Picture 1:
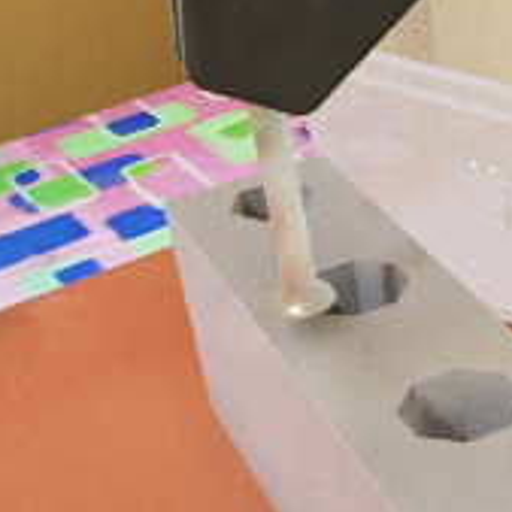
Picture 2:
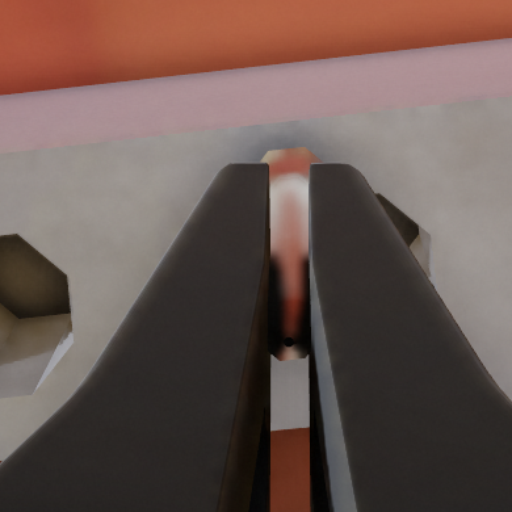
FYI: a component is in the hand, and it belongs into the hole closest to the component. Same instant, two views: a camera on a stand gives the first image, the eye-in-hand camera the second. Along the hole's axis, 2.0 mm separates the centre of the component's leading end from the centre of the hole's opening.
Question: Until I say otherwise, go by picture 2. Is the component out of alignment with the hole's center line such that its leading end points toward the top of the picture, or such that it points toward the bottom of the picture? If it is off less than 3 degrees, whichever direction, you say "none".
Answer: none
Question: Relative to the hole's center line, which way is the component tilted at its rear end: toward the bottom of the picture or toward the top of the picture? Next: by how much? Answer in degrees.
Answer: 0 degrees
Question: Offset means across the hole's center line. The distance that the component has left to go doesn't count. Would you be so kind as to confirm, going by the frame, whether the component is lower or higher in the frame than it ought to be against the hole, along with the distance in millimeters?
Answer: Higher, 7.4 mm
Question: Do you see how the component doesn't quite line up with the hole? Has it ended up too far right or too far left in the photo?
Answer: It's ended up too far left.
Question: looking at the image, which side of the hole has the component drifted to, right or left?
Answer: left
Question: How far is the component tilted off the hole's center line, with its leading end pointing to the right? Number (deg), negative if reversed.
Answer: 0
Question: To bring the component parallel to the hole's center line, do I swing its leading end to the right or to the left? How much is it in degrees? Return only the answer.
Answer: 0 degrees
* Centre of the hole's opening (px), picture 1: (353, 287)
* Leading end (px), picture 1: (305, 308)
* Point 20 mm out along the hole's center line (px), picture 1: (329, 139)
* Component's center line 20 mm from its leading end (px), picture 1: (275, 155)
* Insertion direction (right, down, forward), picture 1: [0.13, 0.82, 0.56]
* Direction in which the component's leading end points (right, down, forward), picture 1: [0.14, 0.82, 0.56]
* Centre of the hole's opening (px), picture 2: (356, 277)
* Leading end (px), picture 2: (291, 191)
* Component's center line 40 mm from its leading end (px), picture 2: (289, 322)
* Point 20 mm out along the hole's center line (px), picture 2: (363, 347)
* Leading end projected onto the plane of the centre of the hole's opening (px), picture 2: (291, 187)
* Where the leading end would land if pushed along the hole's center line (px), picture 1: (307, 322)
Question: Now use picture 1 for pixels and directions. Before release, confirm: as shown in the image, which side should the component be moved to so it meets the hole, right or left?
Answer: Right
